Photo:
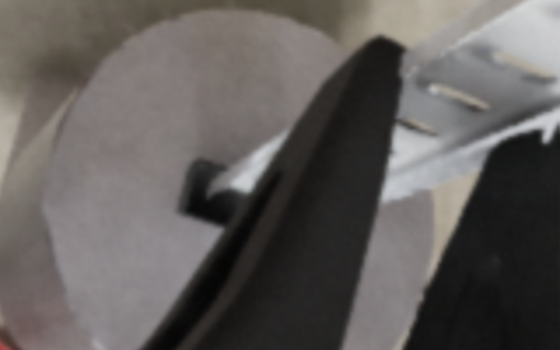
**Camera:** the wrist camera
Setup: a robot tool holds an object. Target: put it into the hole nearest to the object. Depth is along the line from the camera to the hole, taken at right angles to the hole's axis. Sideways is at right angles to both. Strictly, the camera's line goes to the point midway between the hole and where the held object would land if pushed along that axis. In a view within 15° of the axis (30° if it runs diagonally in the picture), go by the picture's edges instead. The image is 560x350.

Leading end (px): [255, 205]
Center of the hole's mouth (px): [252, 207]
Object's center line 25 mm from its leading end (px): [299, 184]
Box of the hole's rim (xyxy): [185, 161, 317, 253]
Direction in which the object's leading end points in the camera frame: [-0.26, 0.16, 0.95]
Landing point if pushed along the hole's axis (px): [253, 206]
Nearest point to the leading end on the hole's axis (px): [254, 206]

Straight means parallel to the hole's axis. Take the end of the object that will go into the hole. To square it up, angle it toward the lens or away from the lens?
Toward the lens

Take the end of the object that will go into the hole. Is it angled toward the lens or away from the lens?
Away from the lens

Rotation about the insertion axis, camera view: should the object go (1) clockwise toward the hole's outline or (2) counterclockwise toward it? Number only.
2

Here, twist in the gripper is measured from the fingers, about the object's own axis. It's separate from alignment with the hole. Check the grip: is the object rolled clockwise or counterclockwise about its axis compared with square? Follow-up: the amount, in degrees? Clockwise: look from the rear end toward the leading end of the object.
3 degrees counterclockwise
